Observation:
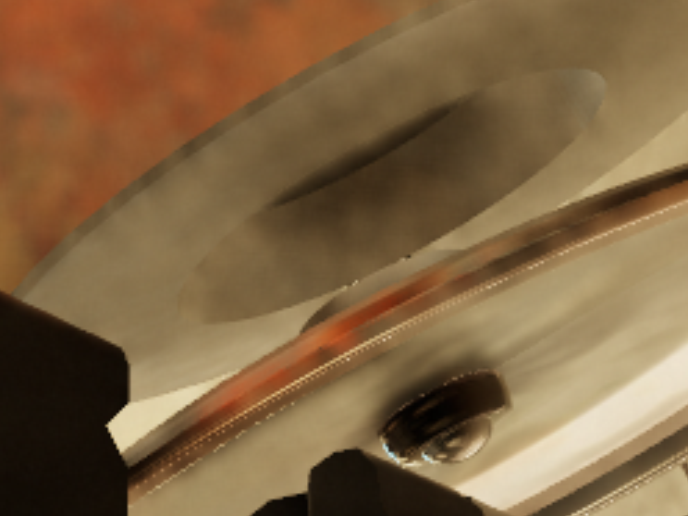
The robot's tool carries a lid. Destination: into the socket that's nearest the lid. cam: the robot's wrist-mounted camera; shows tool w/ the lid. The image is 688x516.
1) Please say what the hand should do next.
Swing the lid's tail end 6.7 degrees farther from the camera, pivoting on its leading end. Shift the lid 4.6 mm right and 2.3 mm closer to the camera. Then slide it straight in.
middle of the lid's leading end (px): (385, 303)
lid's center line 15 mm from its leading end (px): (467, 458)
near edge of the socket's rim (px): (363, 142)
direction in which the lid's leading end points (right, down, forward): [-0.40, -0.80, 0.44]
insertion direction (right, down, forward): [-0.43, -0.84, 0.33]
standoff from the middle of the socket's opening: 6.8 mm
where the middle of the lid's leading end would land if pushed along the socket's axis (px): (349, 236)
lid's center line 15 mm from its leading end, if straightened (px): (470, 460)
